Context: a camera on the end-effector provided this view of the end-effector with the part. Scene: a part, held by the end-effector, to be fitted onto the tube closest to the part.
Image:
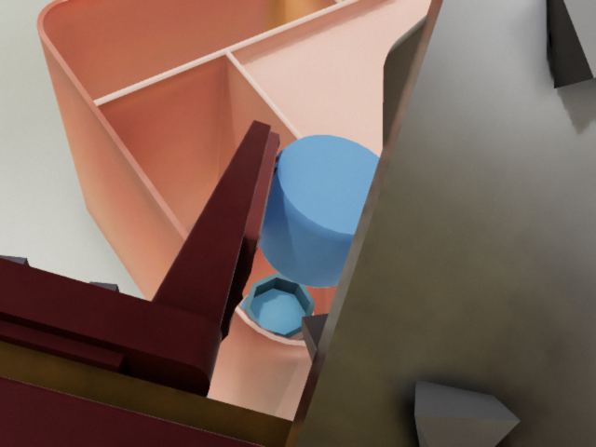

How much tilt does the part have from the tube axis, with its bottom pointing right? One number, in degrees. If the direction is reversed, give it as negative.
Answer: -4
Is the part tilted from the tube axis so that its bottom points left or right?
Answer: left
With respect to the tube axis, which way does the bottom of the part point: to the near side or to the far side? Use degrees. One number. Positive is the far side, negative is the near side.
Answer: -9
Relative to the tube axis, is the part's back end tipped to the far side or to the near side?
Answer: far side
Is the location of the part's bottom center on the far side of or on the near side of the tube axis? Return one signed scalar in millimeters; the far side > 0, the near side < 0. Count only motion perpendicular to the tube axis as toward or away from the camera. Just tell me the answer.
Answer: -2.4
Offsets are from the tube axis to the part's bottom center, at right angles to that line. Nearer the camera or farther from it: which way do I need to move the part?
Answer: Farther from it.
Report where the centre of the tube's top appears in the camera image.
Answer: [280, 305]
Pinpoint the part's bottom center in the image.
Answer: [309, 242]
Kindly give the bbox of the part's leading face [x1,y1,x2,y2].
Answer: [255, 198, 362, 290]
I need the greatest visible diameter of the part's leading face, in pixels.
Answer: 113 px
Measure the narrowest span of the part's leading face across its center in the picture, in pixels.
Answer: 86 px
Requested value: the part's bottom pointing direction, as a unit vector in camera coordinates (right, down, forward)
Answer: [-0.28, 0.60, 0.75]
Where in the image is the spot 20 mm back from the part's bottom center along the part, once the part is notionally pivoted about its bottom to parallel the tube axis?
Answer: [327, 193]
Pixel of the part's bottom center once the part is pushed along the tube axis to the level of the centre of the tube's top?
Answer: [283, 314]
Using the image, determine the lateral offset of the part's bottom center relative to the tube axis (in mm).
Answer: 2.8 mm
